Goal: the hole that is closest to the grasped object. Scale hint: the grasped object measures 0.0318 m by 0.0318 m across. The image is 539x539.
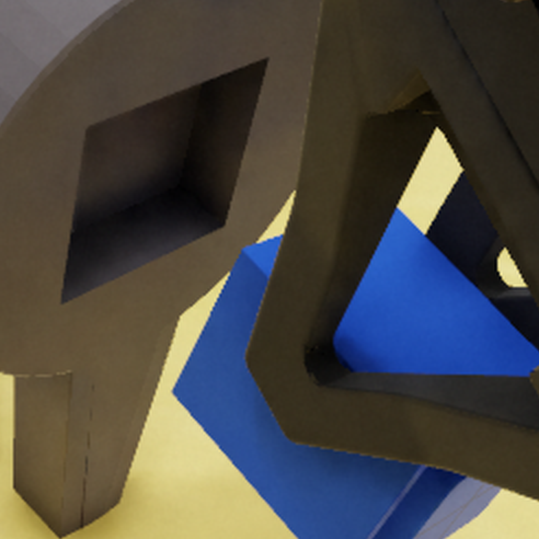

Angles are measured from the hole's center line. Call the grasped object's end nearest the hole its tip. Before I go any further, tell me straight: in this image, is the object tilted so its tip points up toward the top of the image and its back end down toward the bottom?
Yes

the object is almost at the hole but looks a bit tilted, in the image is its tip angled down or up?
its tip is angled up.

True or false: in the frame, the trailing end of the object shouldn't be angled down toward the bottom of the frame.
True

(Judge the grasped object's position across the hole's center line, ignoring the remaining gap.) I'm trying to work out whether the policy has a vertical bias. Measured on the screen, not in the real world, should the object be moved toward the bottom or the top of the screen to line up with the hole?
Top

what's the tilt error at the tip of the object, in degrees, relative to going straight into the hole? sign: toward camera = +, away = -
+3°

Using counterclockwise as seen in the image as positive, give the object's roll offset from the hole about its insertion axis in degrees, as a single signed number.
-7
